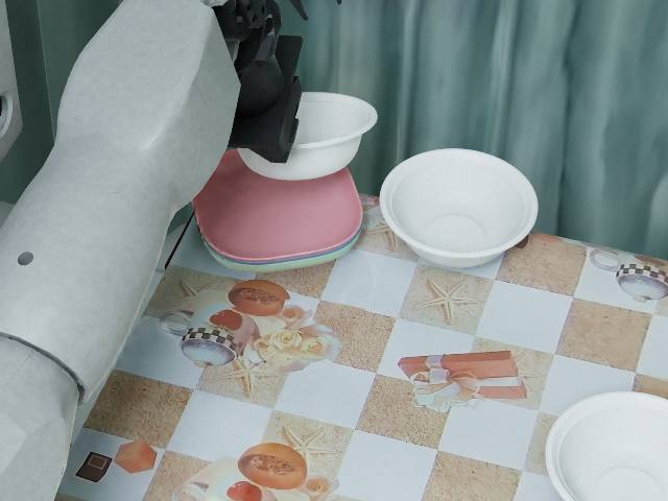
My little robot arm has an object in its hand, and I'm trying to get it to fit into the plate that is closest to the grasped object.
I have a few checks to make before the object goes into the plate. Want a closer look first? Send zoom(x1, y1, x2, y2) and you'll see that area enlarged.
zoom(130, 50, 470, 390)
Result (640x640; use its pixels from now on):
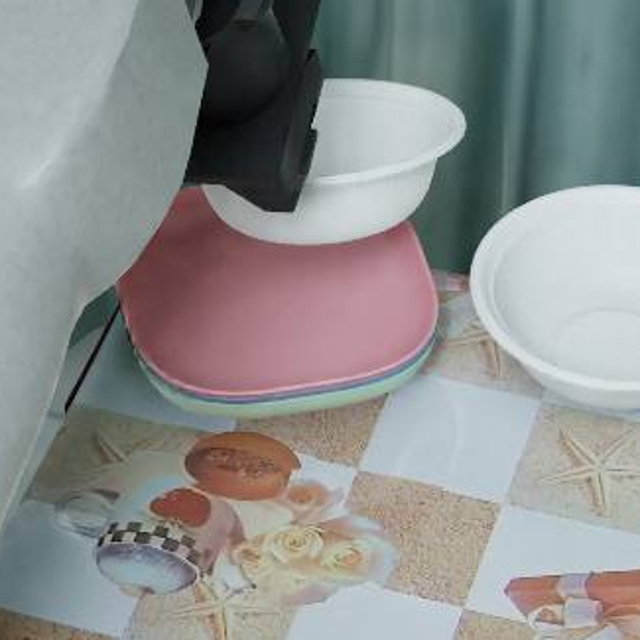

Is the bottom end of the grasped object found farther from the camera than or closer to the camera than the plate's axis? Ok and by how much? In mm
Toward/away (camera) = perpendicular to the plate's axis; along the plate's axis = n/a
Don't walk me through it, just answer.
11 mm farther

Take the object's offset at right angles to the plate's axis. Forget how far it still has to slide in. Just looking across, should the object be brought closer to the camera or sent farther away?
closer

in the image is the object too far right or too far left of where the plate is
too far right

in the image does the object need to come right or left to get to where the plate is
left

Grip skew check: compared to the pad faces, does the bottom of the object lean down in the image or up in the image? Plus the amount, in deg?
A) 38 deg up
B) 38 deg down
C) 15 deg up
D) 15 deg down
B

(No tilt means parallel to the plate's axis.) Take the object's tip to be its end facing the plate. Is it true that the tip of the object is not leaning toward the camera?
No

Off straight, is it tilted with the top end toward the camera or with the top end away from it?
Top away
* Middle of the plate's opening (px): (273, 278)
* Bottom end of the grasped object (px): (319, 216)
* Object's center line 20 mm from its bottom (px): (316, 175)
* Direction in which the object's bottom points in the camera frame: [0.05, 0.92, 0.40]
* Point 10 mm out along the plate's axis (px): (273, 262)
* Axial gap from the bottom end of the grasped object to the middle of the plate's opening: 29 mm
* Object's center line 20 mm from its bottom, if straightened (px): (319, 183)
